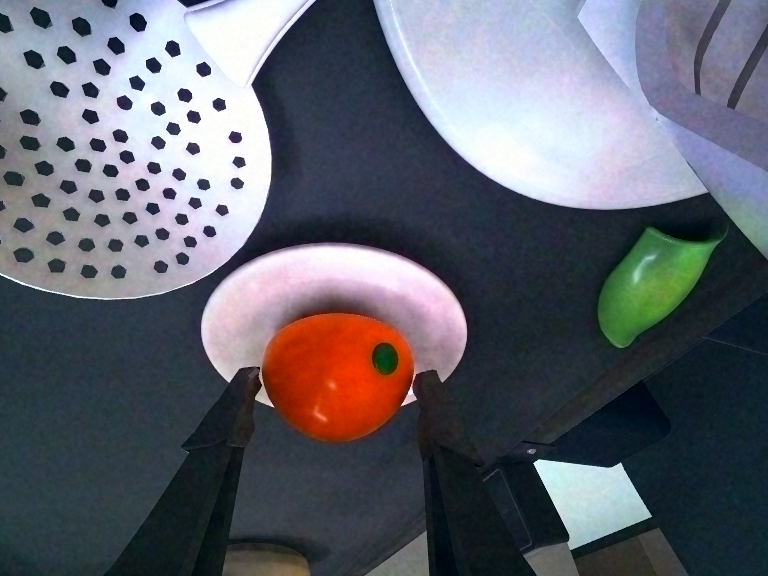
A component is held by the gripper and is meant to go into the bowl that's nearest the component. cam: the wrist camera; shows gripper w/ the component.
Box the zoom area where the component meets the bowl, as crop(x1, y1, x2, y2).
crop(130, 100, 560, 530)
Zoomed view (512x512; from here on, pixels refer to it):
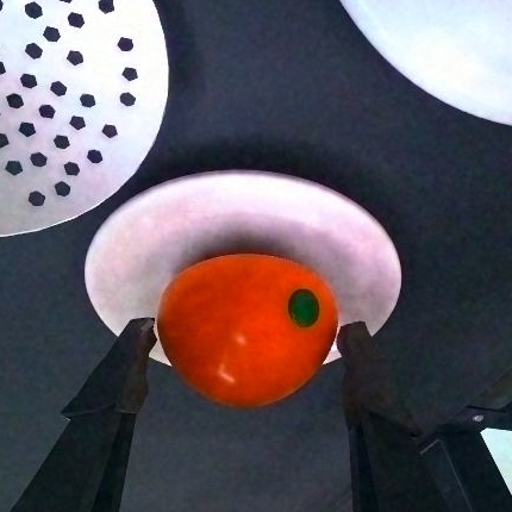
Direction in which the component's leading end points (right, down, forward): [-0.05, -0.65, 0.76]
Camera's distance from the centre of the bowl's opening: 14.5 cm
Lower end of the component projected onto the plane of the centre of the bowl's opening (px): (249, 308)

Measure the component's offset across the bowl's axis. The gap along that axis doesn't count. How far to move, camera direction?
4 mm toward the camera.

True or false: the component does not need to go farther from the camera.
True
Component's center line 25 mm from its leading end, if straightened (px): (246, 388)

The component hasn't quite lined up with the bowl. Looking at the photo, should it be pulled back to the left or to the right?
It should be pulled back to the left.

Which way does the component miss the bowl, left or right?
right
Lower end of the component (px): (249, 316)
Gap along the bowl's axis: 3 mm

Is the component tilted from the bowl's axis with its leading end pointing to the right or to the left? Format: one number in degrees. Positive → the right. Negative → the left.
0
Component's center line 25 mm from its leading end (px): (246, 387)
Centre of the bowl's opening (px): (248, 302)
